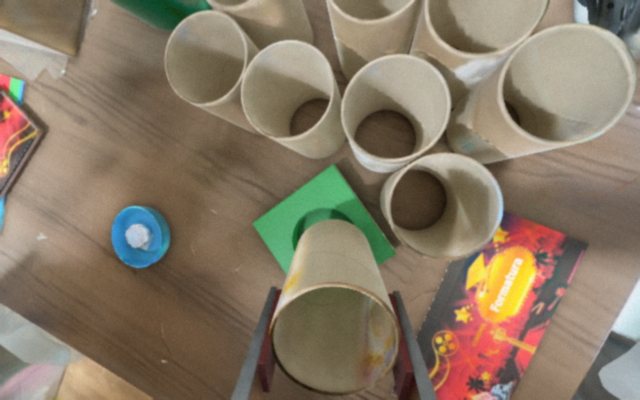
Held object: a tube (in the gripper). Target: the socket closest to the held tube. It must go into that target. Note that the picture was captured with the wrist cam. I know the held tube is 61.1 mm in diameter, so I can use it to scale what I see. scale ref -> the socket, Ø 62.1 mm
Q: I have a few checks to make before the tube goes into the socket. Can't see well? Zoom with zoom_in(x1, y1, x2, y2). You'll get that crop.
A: zoom_in(230, 170, 460, 400)
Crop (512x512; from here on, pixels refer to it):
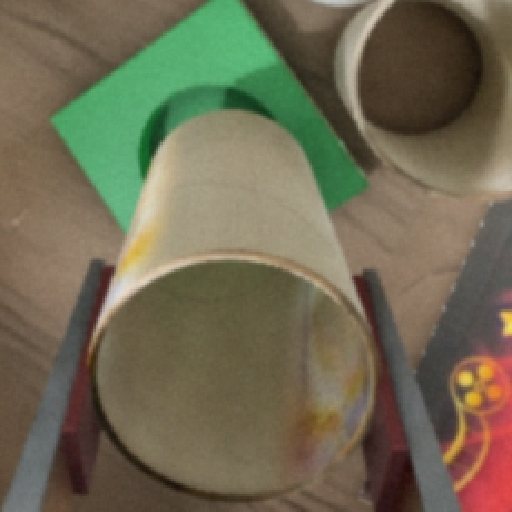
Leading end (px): (230, 188)
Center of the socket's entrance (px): (211, 158)
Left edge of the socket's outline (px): (138, 156)
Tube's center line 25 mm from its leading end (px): (230, 220)
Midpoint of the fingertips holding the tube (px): (231, 300)
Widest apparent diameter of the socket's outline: 152 px
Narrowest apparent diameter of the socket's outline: 145 px
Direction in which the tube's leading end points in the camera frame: [0.05, -0.22, 0.98]
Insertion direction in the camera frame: [0.19, -0.04, 0.98]

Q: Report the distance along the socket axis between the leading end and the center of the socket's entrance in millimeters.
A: Unclear at this size: probably 12 to 37 mm. A closer look would settle it.
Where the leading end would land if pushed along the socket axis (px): (237, 175)

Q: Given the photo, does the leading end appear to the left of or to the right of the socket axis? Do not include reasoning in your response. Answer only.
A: Right

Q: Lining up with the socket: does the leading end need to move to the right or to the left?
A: Left

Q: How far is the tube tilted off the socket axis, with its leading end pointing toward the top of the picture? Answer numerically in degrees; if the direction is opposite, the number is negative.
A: 10

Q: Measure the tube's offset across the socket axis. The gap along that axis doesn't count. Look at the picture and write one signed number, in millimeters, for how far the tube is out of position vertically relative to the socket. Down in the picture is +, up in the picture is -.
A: +6.3 mm

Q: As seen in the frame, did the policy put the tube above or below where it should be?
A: Below

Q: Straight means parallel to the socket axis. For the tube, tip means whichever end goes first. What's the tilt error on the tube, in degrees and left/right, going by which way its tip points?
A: 8° left
